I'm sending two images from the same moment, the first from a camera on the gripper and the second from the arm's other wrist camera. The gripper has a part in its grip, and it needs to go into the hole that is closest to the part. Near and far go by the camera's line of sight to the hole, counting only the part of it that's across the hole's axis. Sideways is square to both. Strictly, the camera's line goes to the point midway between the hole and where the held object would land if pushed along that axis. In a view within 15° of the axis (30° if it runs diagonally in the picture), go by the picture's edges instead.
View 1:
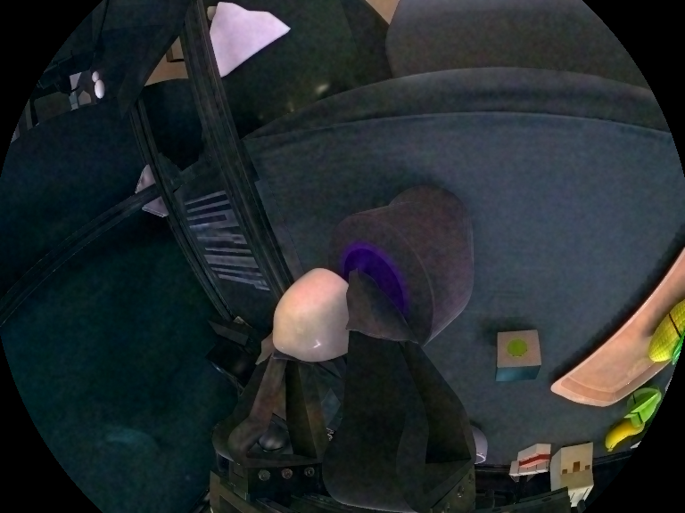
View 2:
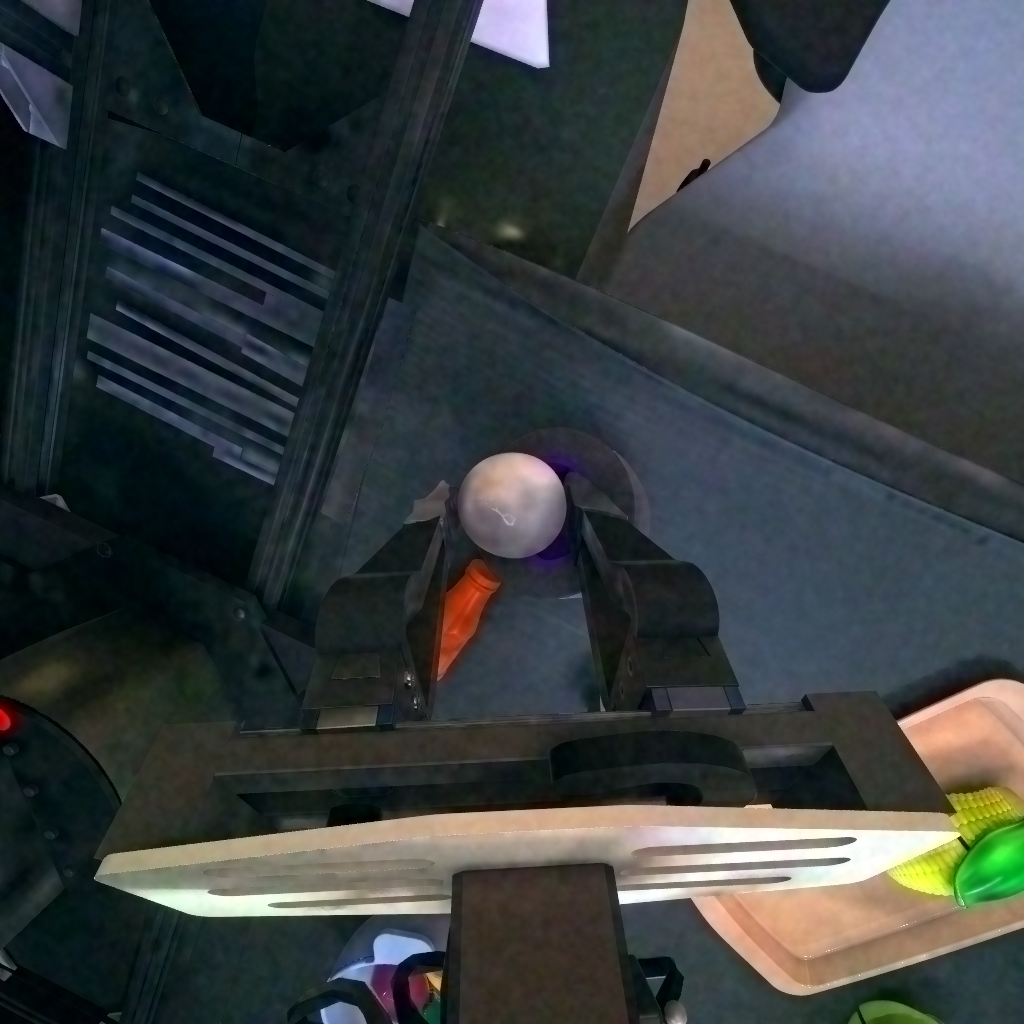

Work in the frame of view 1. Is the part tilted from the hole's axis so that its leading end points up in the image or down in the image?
up

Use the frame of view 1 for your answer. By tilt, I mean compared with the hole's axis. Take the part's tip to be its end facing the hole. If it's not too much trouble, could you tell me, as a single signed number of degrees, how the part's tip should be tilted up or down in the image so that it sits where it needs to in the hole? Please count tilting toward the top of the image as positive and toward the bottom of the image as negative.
-6°

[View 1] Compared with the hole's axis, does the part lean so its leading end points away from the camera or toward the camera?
away

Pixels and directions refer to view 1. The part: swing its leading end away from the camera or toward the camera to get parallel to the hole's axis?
toward

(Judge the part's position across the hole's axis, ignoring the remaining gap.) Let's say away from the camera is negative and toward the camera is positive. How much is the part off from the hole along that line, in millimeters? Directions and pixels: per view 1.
-4.6 mm

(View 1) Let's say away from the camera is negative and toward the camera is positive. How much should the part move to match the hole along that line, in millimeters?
+4.6 mm
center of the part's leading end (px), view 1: [334, 307]
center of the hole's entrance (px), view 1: [370, 289]
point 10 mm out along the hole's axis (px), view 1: [353, 298]
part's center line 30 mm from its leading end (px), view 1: [278, 342]
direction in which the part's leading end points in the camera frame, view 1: [0.69, -0.34, 0.64]
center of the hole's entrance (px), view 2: [545, 510]
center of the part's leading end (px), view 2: [516, 505]
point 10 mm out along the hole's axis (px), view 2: [536, 506]
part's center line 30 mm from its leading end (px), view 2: [487, 498]
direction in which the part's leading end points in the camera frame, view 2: [0.31, 0.06, 0.95]
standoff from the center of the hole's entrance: 1.83 cm
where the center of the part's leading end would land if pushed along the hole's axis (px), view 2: [535, 512]
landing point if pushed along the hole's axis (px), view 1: [365, 292]

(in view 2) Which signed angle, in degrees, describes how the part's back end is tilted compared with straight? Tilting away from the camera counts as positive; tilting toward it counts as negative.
-9°

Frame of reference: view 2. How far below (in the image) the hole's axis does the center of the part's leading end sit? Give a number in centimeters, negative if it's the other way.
0.22

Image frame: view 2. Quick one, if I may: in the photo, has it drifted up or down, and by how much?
Down, 2.2 mm
